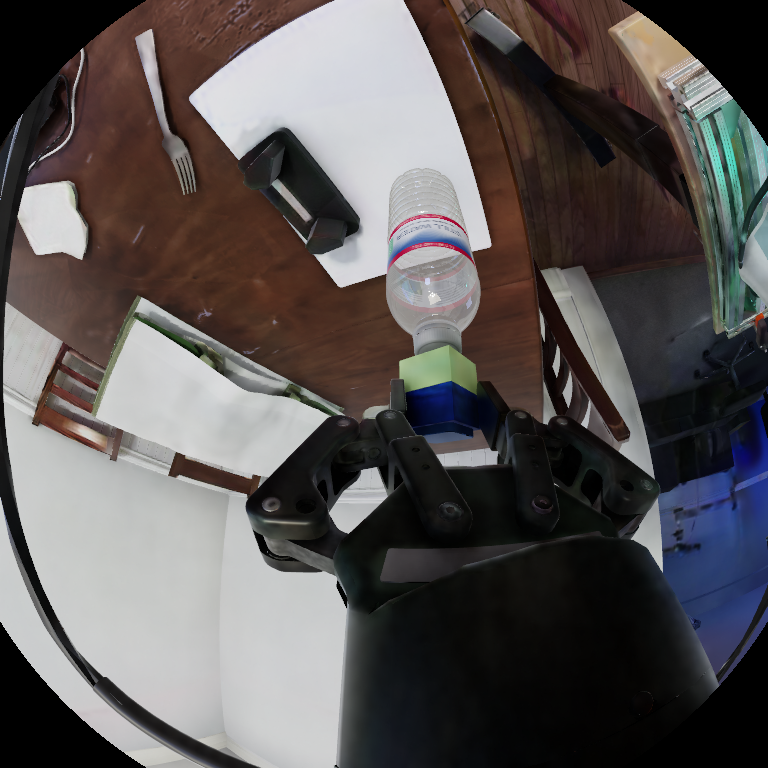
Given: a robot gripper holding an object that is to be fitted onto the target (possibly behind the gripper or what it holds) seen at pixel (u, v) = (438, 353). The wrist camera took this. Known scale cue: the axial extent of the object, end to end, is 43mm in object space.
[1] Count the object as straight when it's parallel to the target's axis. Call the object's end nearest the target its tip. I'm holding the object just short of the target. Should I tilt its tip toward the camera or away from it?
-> Away from the camera.
